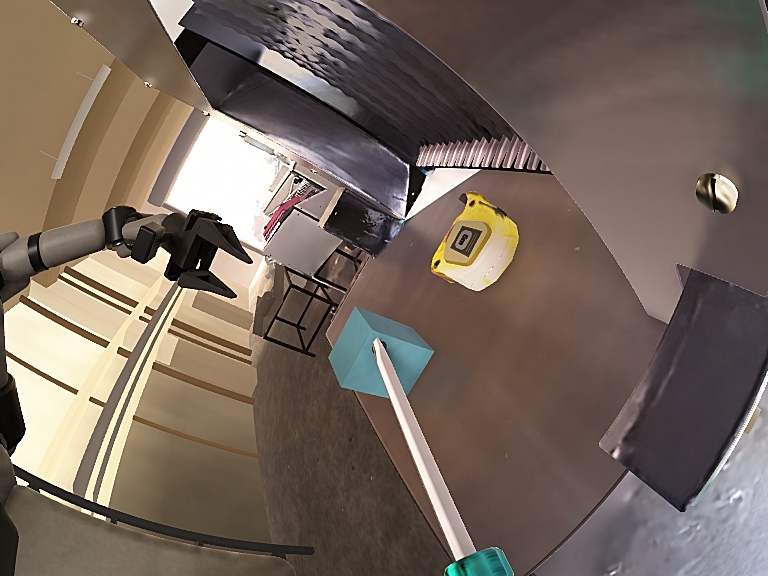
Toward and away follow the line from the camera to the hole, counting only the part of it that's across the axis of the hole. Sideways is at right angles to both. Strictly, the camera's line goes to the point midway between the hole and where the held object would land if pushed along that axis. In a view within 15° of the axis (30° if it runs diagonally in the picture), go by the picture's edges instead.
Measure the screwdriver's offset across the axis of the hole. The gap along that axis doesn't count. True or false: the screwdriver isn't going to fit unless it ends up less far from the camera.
False
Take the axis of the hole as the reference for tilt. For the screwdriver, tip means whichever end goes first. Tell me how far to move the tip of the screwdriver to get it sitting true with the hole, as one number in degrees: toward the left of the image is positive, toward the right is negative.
9°
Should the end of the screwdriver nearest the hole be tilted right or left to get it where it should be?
left
